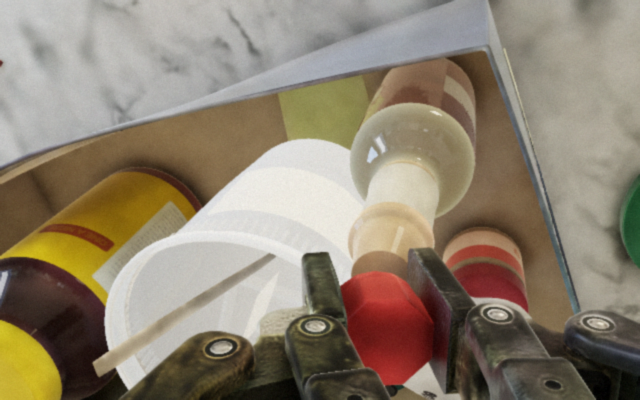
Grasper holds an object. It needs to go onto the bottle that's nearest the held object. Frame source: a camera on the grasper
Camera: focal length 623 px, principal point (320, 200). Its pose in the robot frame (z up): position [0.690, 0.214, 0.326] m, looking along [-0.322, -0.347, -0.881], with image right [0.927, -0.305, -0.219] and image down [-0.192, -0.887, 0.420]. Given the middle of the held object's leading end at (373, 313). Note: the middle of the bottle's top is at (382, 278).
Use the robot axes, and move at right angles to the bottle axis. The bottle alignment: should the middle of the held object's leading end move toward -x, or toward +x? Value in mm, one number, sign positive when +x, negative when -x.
0.2
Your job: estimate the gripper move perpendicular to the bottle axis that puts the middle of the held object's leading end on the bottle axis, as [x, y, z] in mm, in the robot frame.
[0.2, 0.5, 0.0]
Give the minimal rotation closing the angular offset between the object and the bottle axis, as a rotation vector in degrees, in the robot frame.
[1, -20, 0]
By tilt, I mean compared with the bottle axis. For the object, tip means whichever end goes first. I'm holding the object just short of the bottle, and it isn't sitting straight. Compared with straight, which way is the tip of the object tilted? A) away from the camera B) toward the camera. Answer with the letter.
A
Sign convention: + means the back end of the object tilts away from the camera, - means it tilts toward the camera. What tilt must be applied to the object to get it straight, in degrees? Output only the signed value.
+10
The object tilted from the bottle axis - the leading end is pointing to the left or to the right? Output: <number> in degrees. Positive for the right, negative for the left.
-17
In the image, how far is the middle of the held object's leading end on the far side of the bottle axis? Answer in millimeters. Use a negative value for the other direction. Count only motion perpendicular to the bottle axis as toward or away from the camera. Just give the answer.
0.5
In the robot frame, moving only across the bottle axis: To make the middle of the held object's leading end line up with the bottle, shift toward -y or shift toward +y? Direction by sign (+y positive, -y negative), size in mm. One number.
0.5
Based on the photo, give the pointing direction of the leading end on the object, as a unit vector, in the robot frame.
[-0.34, -0.01, -0.94]
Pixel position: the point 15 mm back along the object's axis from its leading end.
(385, 344)
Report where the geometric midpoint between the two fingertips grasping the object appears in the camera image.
(365, 282)
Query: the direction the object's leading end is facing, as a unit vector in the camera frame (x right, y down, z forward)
[-0.11, -0.32, 0.94]
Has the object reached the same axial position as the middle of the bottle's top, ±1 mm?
No
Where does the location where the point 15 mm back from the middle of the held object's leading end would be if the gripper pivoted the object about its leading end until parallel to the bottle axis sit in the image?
(364, 350)
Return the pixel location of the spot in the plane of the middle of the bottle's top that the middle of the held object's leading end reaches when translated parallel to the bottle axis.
(381, 279)
